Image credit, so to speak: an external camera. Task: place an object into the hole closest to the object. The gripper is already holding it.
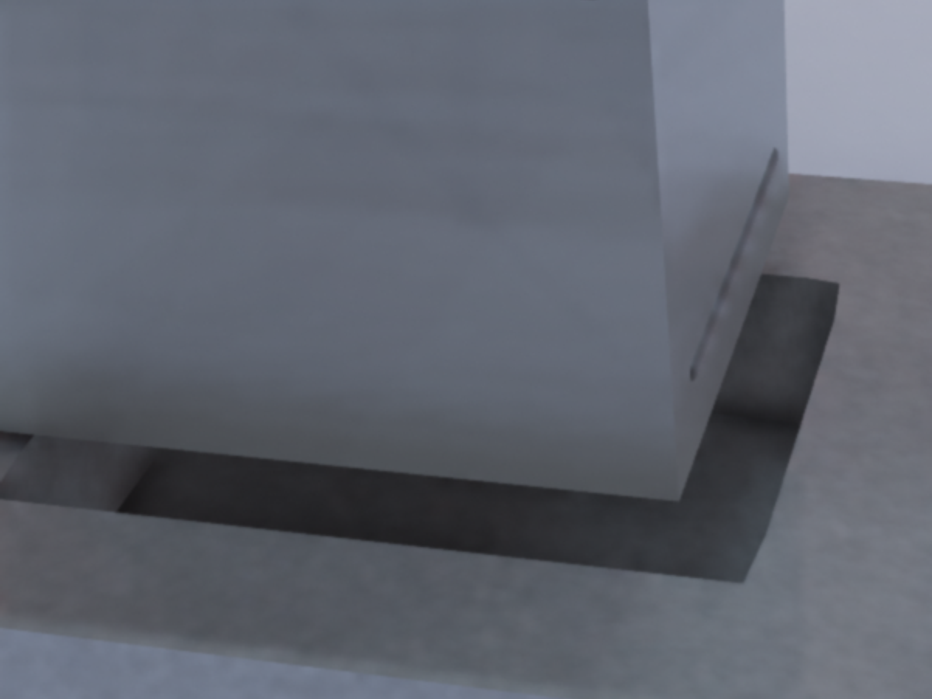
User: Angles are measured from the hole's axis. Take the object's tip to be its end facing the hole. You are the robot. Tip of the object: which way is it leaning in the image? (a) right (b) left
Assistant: a

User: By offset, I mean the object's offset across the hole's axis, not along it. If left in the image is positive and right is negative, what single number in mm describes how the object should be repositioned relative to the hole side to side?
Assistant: -4 mm

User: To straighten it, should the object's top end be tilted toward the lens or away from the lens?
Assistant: Away from the lens, 4 degrees.

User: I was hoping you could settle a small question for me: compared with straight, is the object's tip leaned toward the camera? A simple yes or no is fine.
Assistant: No

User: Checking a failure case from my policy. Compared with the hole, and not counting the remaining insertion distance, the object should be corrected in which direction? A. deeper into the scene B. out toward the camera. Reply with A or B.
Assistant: B
